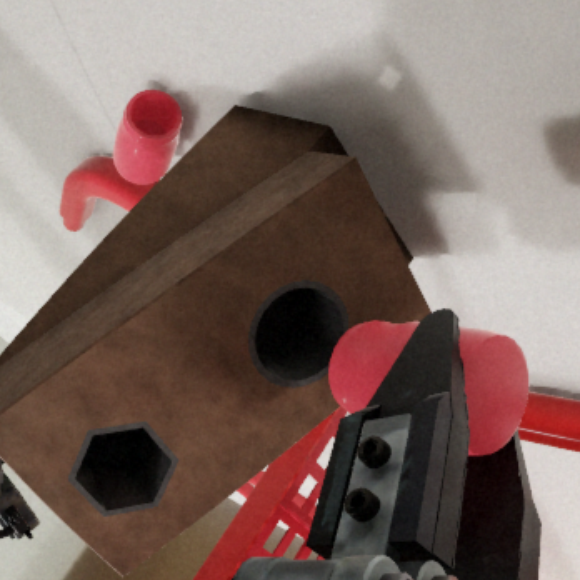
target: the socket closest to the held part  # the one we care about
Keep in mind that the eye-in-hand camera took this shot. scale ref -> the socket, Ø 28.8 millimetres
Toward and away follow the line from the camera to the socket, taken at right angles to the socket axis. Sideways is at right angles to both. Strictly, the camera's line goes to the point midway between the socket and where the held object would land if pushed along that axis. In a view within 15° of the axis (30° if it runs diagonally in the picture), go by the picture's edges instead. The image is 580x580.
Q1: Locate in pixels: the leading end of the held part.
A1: [365, 368]
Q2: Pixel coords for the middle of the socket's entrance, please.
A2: [300, 335]
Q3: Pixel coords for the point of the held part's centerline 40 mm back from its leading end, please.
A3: [492, 395]
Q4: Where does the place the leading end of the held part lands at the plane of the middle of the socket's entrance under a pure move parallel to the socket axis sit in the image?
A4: [303, 329]
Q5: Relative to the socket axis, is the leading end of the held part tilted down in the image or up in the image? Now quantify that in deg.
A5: down, 13 degrees
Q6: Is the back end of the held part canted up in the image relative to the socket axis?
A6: yes
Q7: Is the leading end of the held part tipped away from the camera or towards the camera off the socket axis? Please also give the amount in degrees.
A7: towards, 3 degrees
